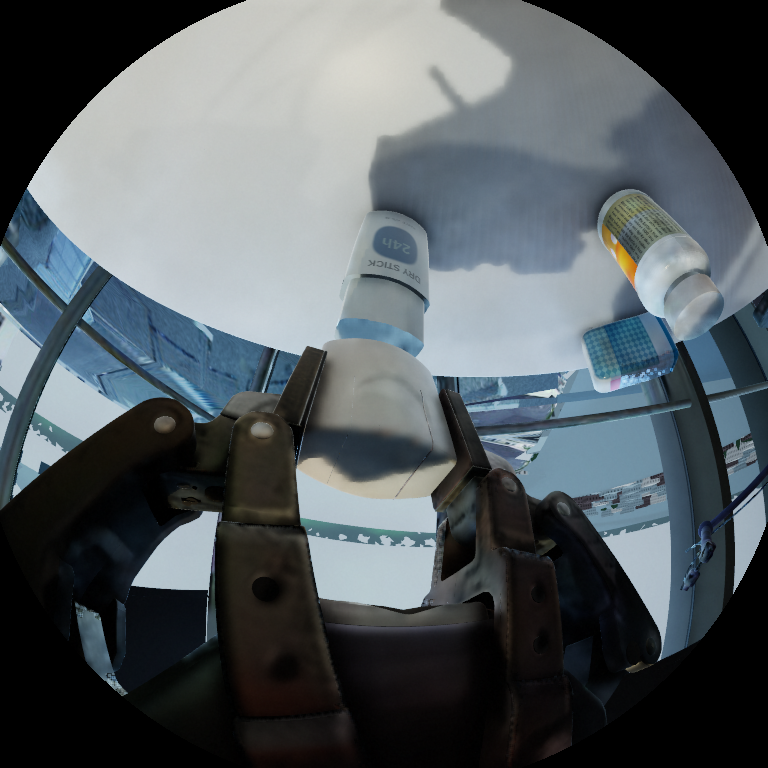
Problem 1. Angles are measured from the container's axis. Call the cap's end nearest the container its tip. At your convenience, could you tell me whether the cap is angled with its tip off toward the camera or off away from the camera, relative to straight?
Away
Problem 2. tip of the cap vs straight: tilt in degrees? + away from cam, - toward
+26°
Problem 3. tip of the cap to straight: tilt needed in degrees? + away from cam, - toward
-26°
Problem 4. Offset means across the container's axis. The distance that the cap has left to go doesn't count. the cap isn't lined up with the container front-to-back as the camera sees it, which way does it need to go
back, away from the camera
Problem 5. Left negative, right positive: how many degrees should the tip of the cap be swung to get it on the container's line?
4°
